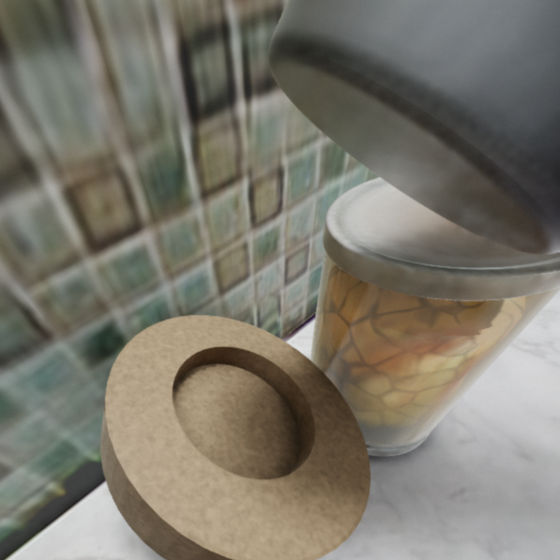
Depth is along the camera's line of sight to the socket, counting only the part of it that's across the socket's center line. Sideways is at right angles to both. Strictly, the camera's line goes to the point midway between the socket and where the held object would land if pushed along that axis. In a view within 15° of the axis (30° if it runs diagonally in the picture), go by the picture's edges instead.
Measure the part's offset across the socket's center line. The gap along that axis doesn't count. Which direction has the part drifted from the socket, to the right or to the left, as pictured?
It has drifted to the left.

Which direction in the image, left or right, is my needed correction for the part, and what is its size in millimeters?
Right, 4.4 mm

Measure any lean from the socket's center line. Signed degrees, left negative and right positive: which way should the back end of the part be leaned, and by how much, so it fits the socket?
-7.9°

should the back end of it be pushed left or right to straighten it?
left

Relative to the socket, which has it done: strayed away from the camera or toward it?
toward

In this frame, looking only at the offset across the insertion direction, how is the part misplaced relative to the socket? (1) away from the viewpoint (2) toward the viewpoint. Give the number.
2

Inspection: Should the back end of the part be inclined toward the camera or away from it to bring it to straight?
The back end should be inclined 8.1° toward the camera.
